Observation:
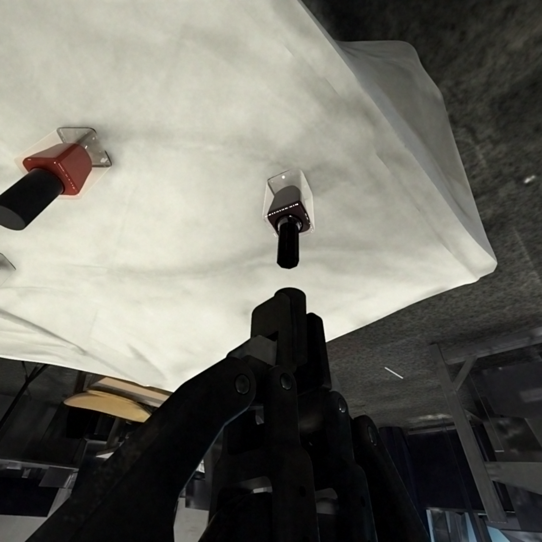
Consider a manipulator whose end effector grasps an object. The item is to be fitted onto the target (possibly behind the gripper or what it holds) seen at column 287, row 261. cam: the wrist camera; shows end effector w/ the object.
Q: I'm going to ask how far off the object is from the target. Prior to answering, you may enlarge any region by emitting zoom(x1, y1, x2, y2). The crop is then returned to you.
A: zoom(250, 240, 350, 340)
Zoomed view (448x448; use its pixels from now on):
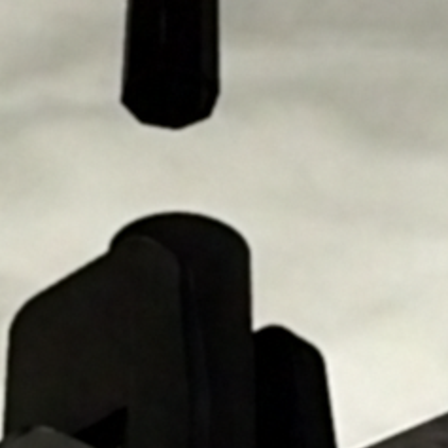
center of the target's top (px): [169, 97]
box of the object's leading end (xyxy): [107, 209, 251, 294]
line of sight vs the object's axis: 54 degrees
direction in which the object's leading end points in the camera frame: [0.07, -0.75, 0.66]
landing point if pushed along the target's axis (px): [181, 120]

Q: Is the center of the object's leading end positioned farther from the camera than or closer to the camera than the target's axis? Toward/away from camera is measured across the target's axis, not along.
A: farther
